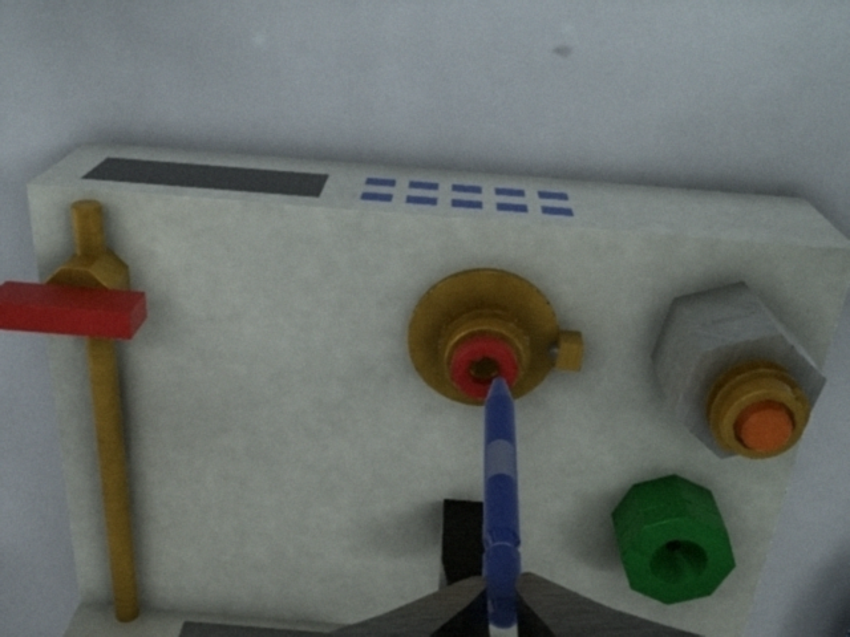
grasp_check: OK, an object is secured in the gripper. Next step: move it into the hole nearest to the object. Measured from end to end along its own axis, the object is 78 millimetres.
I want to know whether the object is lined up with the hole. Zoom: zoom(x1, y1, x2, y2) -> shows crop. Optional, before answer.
zoom(420, 320, 570, 470)
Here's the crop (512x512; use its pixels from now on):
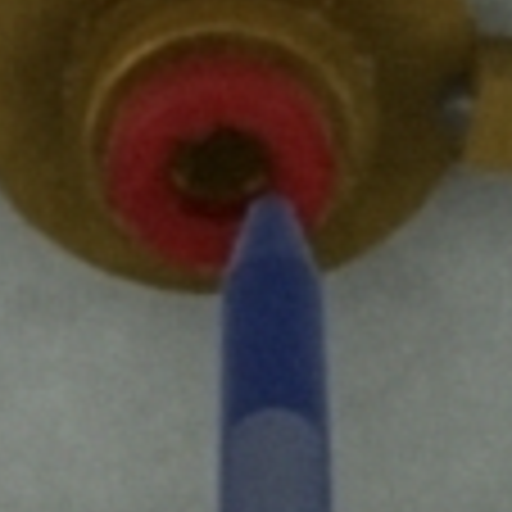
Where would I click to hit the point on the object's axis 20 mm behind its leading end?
x=273, y=374
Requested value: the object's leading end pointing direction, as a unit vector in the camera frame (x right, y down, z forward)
[0.06, -0.51, 0.86]
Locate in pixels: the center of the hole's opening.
x=220, y=182
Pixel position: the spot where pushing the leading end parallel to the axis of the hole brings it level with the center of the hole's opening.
x=267, y=160
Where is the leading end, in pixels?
x=271, y=212
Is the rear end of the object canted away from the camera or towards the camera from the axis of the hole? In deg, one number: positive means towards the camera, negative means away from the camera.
-5
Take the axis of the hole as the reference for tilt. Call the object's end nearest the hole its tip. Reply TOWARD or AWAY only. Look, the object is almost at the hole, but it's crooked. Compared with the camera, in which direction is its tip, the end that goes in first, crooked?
TOWARD
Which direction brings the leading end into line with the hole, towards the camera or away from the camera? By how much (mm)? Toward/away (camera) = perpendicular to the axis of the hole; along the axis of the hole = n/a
away, 2 mm
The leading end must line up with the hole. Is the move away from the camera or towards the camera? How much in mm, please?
away, 2 mm
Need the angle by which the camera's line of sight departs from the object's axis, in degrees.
35°
